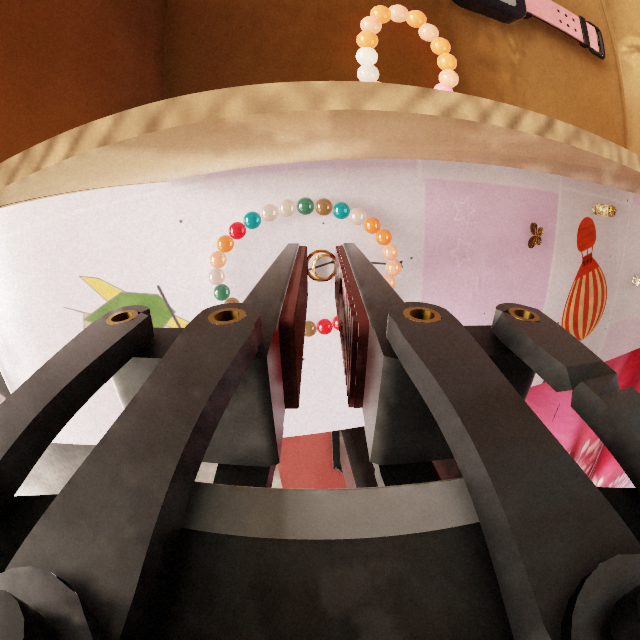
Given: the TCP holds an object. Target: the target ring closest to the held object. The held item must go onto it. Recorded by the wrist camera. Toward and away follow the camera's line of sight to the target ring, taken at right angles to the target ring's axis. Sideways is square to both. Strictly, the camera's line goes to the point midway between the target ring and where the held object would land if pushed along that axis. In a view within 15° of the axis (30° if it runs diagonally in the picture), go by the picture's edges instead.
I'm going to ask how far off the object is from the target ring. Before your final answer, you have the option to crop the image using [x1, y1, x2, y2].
[260, 180, 370, 290]
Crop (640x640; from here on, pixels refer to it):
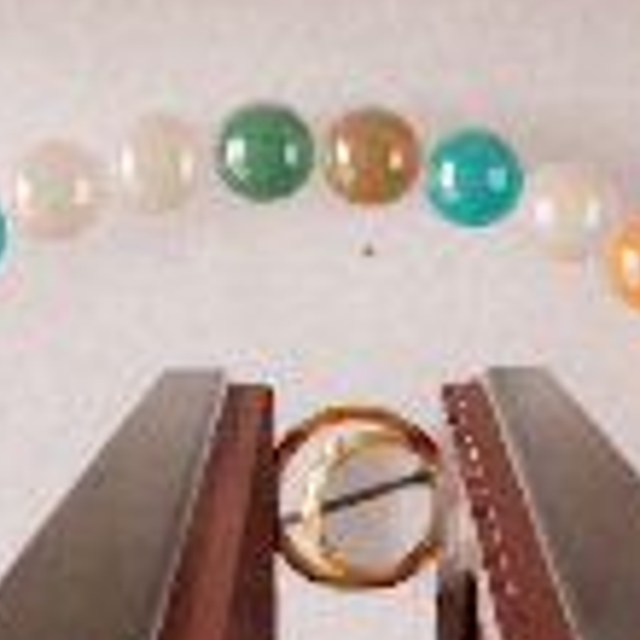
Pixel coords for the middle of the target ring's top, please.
(380, 506)
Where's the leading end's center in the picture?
(361, 496)
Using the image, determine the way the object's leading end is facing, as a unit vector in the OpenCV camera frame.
[0.00, -0.18, 0.98]
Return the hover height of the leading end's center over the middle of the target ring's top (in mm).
20.9
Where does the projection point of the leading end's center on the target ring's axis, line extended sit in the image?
(426, 583)
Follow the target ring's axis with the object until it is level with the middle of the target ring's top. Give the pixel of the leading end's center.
(323, 430)
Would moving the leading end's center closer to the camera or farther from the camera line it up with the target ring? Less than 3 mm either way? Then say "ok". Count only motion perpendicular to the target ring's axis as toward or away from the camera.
farther
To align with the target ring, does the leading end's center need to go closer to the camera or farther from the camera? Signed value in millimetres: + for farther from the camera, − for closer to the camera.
7.6
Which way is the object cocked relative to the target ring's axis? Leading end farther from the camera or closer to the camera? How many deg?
Can't tell exactly from this view: probably between 1 degree farther and 31 degrees farther. A closer look or another angle would help.
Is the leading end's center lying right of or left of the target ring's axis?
left
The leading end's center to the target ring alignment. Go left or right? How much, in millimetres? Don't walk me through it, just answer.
0.8 mm right
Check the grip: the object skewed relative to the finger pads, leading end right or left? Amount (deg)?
Can't tell exactly from this view: somewhere between 31 degrees left and 7 degrees right. I'd look again from closer, or from another side.
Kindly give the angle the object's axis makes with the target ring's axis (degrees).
16
